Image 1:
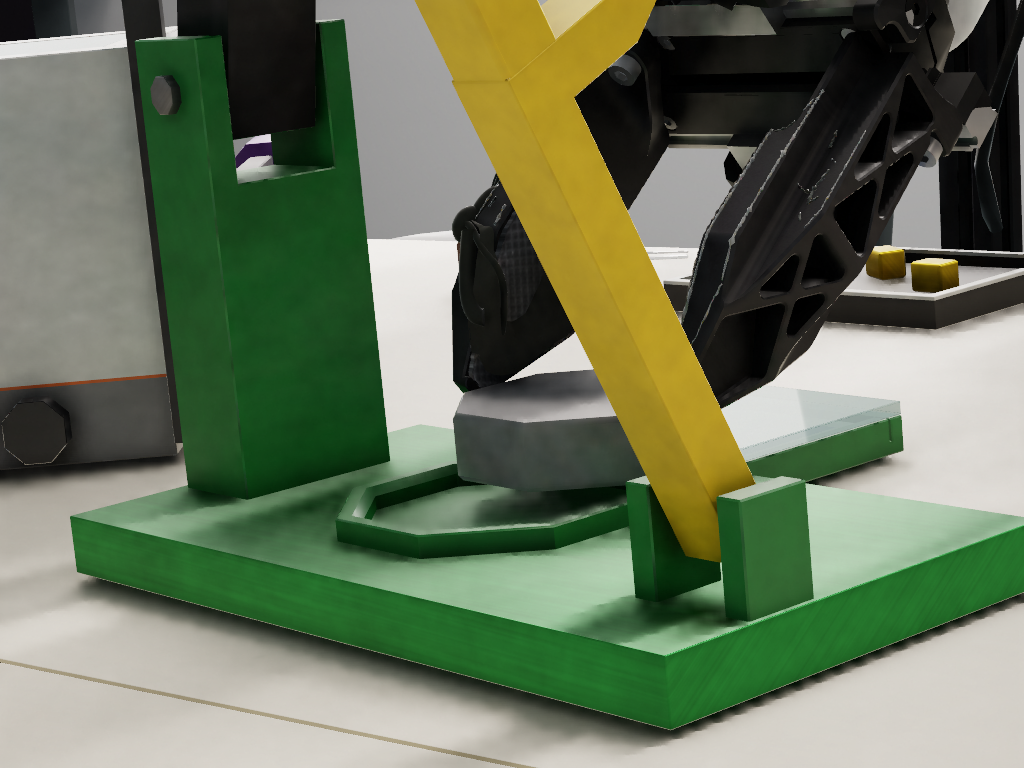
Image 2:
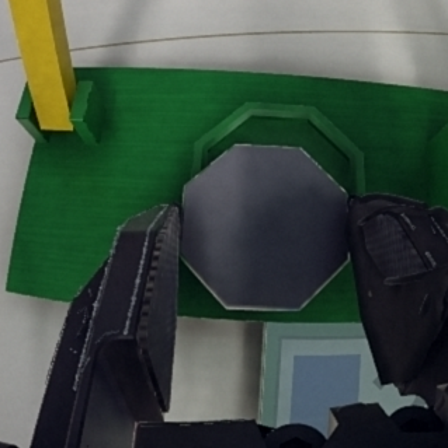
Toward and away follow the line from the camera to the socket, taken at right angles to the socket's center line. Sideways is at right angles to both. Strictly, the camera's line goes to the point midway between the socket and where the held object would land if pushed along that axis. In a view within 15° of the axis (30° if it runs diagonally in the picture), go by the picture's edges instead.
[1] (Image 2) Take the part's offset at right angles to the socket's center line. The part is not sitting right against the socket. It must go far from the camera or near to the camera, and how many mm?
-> Far from the camera, by 17.4 mm.
